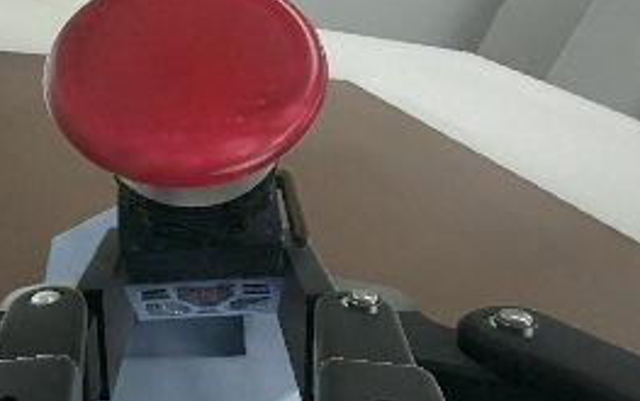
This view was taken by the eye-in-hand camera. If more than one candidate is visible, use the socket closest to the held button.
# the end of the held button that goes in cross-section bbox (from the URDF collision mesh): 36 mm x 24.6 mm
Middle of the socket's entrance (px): [168, 301]
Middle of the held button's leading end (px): [205, 276]
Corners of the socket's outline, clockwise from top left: [99, 253], [241, 249], [248, 357], [87, 359]
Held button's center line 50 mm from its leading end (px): [189, 168]
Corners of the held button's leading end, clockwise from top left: [140, 242], [267, 233], [278, 313], [138, 322]
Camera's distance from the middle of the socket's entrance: 14.1 cm
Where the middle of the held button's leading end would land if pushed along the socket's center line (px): [206, 288]
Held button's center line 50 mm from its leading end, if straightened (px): [192, 164]
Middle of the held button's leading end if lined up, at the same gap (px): [164, 289]
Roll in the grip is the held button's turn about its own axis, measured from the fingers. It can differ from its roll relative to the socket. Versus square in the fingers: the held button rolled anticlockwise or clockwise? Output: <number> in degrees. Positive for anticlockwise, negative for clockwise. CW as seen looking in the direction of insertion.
1.6
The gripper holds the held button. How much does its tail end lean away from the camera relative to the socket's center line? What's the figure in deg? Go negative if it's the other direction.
-0.8
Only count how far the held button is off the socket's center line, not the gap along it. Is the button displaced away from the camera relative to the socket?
Yes
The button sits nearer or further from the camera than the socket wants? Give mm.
Further, 1.4 mm.
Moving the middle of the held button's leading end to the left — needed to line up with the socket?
Yes
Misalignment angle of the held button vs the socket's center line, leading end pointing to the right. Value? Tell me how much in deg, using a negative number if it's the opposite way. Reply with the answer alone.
0.7
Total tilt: 1.0 degrees
